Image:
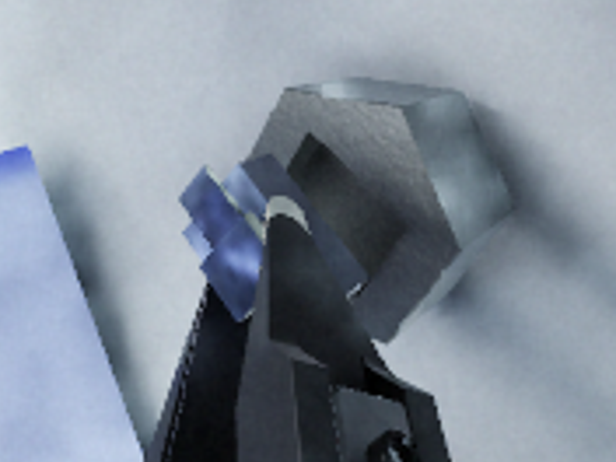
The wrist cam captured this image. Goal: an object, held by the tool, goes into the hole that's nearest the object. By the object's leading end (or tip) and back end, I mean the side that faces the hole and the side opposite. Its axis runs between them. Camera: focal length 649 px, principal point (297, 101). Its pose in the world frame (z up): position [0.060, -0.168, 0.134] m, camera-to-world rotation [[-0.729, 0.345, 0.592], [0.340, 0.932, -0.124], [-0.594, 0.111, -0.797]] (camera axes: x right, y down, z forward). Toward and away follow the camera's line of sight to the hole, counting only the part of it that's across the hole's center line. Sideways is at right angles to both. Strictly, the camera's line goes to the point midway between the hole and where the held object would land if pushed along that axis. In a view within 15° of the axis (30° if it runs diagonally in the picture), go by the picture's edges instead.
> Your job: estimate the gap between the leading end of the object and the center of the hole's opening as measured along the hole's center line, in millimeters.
18.3
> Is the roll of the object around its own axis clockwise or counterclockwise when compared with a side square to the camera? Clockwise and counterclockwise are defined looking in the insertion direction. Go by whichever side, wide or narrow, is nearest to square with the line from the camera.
counterclockwise
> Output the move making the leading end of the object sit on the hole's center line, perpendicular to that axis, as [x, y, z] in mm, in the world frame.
[2.4, -1.7, 0.0]
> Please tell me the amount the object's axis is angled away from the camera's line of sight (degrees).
41
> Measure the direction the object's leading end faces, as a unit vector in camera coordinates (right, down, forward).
[0.57, -0.12, 0.81]
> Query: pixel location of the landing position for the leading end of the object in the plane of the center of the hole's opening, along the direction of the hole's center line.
(345, 218)
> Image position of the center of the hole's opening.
(332, 213)
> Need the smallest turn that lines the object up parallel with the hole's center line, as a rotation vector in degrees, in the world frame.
[1, 1, 0]
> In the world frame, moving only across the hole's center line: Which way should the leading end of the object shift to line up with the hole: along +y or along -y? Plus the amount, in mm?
1.7 mm -y
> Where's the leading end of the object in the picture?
(287, 246)
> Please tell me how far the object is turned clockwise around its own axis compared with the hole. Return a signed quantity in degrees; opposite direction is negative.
+9
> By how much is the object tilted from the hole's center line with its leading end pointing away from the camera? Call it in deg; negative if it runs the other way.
+1
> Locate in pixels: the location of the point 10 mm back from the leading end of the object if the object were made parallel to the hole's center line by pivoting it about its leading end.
(248, 264)
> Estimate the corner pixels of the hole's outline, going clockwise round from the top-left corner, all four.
(308, 130), (410, 224), (357, 297), (266, 203)
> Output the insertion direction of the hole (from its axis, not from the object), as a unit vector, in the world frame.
[0.00, 0.00, -1.00]
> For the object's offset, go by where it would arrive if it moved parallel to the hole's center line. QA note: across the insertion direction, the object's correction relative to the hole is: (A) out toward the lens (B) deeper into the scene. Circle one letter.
B
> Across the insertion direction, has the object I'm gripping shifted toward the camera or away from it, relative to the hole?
It has shifted toward the camera.
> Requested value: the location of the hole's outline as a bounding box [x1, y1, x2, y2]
[266, 130, 410, 297]
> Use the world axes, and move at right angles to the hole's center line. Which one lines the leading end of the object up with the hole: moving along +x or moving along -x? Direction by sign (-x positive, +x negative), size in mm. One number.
-2.4
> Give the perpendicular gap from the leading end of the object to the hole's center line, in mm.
2.9
